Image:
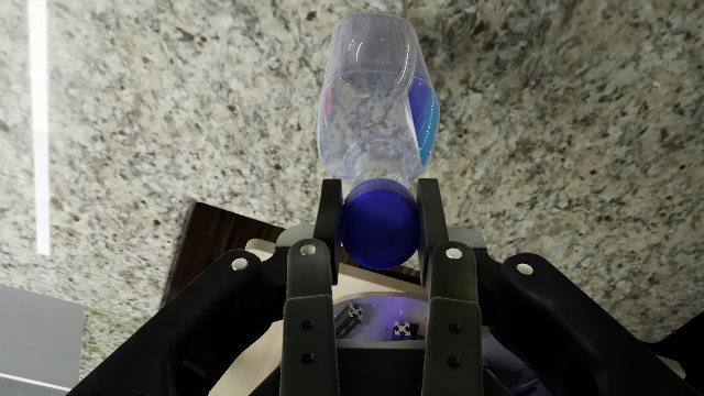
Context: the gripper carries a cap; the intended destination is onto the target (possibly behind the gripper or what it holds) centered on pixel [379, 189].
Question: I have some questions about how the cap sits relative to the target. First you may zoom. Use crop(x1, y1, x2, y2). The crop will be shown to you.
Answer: crop(300, 130, 480, 310)
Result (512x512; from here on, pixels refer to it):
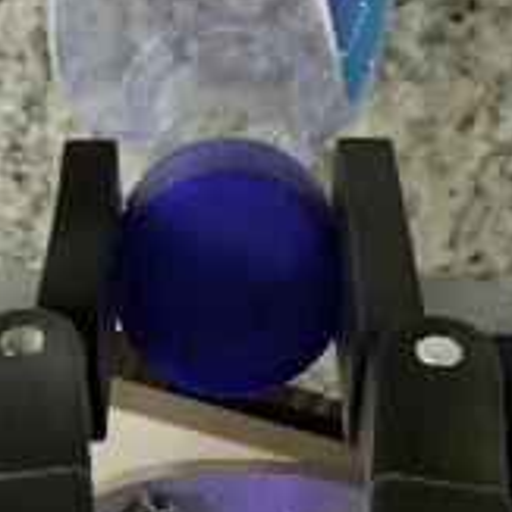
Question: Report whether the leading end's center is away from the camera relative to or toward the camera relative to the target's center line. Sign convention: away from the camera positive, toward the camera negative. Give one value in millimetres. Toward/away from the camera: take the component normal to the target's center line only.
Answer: 0
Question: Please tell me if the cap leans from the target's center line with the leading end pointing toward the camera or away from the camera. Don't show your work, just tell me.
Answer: away
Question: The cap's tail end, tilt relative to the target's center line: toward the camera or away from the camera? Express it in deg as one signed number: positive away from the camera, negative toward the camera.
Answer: -23
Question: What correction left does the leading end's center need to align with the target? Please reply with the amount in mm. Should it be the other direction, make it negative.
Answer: 0
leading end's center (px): (228, 243)
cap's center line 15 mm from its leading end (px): (229, 275)
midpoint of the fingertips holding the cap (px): (228, 196)
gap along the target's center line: 17 mm
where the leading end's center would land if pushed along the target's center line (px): (225, 170)
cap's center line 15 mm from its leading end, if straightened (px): (230, 315)
